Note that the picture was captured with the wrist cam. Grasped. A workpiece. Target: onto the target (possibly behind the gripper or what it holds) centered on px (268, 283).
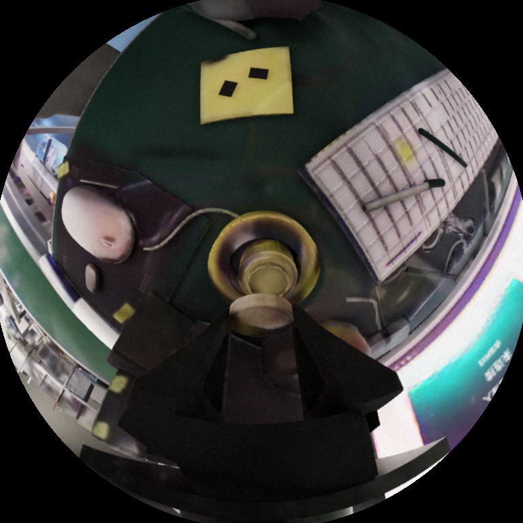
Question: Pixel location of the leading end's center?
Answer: (260, 312)
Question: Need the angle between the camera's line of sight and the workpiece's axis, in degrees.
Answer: 58 degrees
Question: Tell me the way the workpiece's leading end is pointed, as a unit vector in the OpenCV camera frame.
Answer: [-0.02, -0.68, 0.74]
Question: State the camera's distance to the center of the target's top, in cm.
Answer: 14.7 cm
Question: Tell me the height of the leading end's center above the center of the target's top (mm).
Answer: 34.8 mm
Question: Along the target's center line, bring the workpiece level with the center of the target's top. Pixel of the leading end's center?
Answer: (260, 282)
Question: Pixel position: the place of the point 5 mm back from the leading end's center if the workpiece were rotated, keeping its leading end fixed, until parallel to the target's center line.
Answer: (260, 317)
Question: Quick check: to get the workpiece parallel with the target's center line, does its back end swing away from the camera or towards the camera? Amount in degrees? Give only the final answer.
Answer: towards, 15 degrees
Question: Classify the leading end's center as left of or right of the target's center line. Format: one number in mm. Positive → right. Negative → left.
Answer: -6.4
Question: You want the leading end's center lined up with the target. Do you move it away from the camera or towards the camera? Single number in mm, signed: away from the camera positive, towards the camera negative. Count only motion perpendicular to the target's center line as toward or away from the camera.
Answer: +2.2
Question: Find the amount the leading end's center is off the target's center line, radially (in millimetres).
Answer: 6.8 mm
